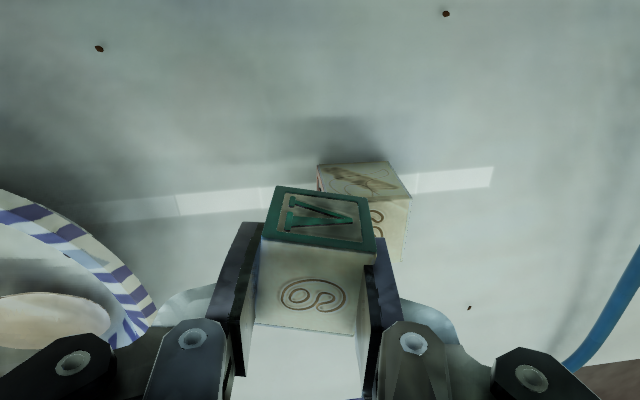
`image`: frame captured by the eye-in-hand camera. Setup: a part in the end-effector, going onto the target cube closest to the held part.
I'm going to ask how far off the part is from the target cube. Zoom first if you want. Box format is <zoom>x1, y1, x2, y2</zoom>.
<zoom>160, 50, 470, 360</zoom>
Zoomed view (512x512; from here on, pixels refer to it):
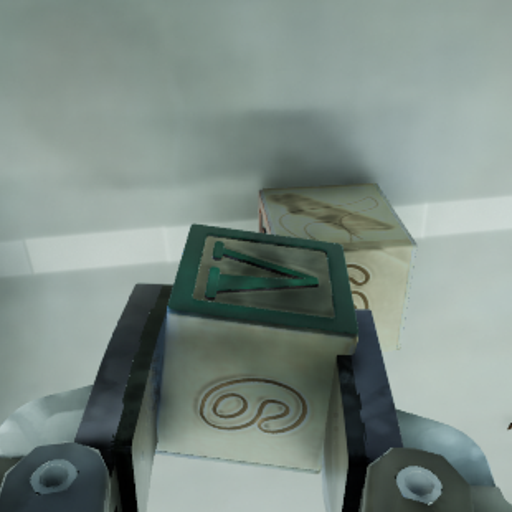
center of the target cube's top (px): x=343, y=306
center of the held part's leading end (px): x=255, y=298
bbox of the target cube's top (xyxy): [273, 243, 419, 362]
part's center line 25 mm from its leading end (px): x=248, y=378
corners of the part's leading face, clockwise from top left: x=191, y=219, x=342, y=243, x=312, y=368, x=176, y=348
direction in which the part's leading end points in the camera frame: [0.03, -0.46, 0.89]
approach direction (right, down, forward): [-0.12, -0.54, 0.83]
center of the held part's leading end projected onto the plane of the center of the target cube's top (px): x=252, y=284
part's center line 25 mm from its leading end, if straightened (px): x=271, y=388

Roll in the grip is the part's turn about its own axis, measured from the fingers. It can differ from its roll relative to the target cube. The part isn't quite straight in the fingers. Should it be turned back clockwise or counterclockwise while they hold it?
It should be turned back counterclockwise, 7.8 degrees.

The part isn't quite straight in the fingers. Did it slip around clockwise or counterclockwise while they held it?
It slipped around clockwise, 7.8 degrees.

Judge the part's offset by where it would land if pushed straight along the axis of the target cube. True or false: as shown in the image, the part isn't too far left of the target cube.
False

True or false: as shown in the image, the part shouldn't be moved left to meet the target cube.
True

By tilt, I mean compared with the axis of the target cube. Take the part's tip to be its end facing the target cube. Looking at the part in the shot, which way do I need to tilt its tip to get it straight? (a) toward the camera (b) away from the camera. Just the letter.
a

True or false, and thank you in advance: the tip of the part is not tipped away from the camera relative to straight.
False

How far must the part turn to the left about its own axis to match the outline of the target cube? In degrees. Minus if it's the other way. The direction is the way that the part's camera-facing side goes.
8.9

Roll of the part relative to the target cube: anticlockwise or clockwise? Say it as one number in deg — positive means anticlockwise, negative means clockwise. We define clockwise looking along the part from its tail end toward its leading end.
-8.9

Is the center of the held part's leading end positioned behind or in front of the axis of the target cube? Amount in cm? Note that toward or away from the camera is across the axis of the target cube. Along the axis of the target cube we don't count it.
in front, 1.2 cm

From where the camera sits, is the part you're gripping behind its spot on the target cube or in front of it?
In front
